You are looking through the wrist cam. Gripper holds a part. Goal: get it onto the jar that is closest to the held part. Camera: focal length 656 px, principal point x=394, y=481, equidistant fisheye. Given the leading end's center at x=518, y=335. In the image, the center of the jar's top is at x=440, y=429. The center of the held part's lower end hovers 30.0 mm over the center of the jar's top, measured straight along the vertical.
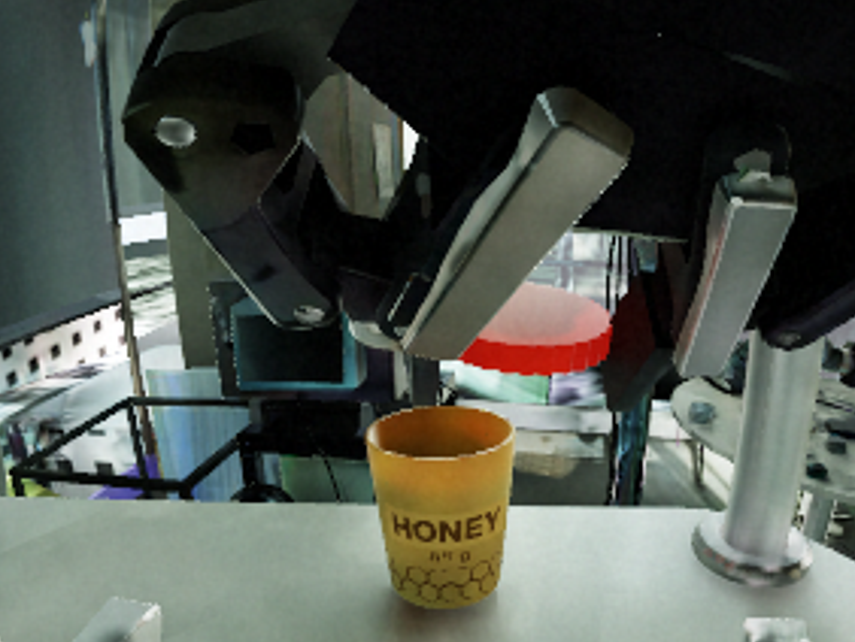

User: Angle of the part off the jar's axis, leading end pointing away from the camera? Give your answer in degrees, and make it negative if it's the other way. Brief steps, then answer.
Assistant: If it were straight, the part would be seen about 77° from end-on
It's seen about 68° from end-on
Its top leans 77 - 68 = 9° closer to the camera, so its leading end points farther from the camera
Final answer: +9

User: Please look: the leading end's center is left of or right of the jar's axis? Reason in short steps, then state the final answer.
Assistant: Leading end at x=518, y=335, jar at x=440, y=429
Gap along the axis ≈ 30.0 mm
Pushed straight on, it lands at x=517, y=438
Its miss has a component of 77.0 px right
Scale that way ≈ 3.43 px/mm
Offset = 77.0 / 3.43 = 22.4 mm
Final answer: right

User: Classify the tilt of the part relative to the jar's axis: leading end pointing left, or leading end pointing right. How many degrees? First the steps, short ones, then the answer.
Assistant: Leading end at x=518, y=335
10 mm back along its center line: x=520, y=301
If it were straight, that would be at x=518, y=299
The difference has a component of 2.4 px right
At about 3.76 px/mm, that's 2.4 / 3.76 = 0.6 mm
Its top leans asin(0.6 / 10) = 3° that way, so its leading end points left
Final answer: left, 3°

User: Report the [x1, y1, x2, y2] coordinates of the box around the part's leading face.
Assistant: [425, 304, 610, 377]

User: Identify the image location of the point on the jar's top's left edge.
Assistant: x=364, y=429

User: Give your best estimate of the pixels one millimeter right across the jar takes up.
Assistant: 3.4

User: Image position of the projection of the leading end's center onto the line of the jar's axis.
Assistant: x=436, y=330
